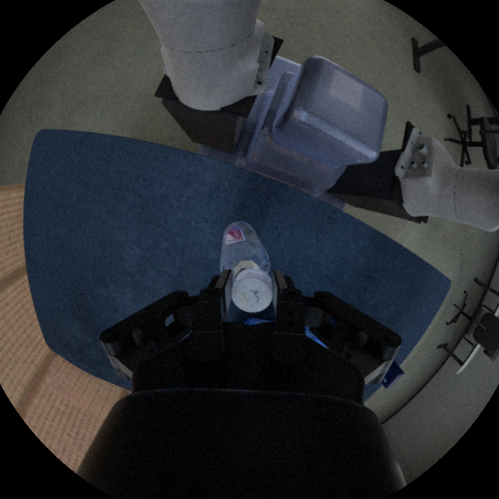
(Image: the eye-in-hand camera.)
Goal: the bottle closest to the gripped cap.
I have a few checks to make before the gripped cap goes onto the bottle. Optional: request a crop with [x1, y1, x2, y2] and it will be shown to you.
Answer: [210, 220, 310, 320]
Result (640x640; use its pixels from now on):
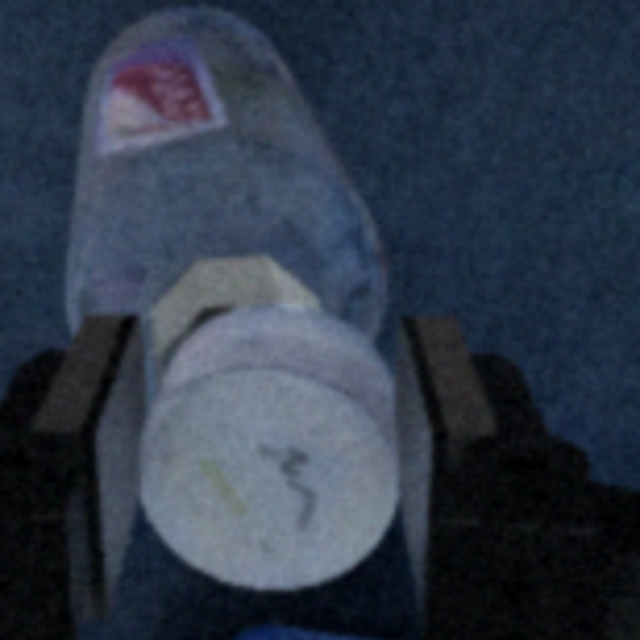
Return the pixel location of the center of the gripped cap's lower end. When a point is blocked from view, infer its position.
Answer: (281, 408)
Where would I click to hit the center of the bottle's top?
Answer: (245, 387)
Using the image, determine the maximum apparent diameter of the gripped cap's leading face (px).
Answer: 236
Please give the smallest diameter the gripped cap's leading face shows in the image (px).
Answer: 208
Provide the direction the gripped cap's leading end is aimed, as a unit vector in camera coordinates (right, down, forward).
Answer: [0.11, -0.29, 0.95]
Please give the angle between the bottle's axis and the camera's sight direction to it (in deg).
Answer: 27.6
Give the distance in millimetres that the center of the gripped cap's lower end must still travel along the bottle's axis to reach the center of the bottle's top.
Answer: 5.5 mm
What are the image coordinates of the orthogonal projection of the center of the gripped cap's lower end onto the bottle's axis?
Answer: (249, 405)
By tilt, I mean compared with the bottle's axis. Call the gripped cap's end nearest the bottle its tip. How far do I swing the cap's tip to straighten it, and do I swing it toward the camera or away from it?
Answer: 3.3°, toward the camera
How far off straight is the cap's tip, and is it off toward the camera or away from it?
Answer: 3.3°, away from the camera
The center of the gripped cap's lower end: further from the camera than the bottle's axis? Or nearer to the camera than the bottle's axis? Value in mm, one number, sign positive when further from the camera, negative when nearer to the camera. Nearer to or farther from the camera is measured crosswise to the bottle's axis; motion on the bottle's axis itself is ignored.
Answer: 1.6
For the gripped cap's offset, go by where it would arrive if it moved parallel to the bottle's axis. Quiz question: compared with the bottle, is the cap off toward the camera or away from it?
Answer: Away from it
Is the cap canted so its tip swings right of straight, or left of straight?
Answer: Right
